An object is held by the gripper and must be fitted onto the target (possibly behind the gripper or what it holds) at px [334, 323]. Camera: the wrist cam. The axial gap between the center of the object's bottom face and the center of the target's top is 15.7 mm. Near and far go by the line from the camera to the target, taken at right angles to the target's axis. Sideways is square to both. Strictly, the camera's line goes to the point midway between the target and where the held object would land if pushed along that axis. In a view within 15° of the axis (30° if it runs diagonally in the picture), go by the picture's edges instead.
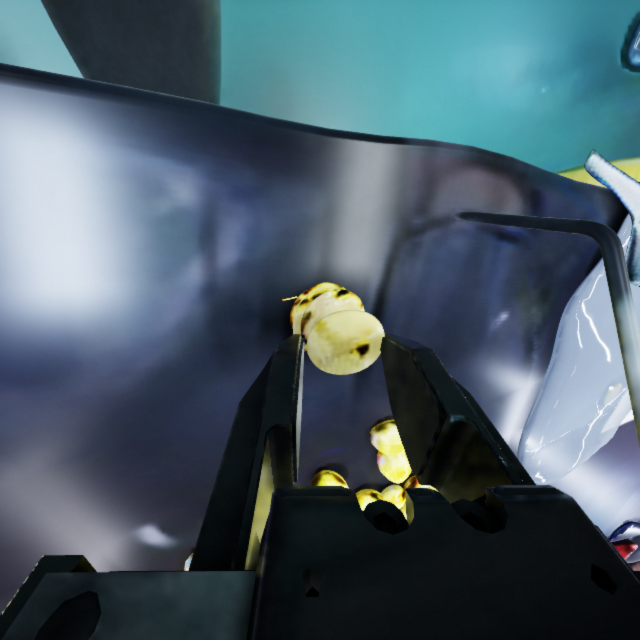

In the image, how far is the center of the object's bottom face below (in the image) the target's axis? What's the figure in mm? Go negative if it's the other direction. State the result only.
2.8
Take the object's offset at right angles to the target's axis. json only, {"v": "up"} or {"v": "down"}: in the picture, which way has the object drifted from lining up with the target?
{"v": "down"}
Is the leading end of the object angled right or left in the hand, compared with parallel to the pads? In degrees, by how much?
Hard to tell from this view: probably between 26 deg left and 3 deg right. I'd look again from closer, or from another side.
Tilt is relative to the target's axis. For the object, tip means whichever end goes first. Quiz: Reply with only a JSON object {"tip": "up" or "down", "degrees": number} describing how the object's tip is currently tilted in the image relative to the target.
{"tip": "up", "degrees": 17}
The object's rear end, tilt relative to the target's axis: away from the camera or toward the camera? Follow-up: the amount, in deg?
toward, 3 deg
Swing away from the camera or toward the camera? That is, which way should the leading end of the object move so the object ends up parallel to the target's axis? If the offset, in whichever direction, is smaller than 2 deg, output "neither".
toward
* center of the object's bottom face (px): [345, 341]
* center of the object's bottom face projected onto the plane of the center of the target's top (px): [330, 327]
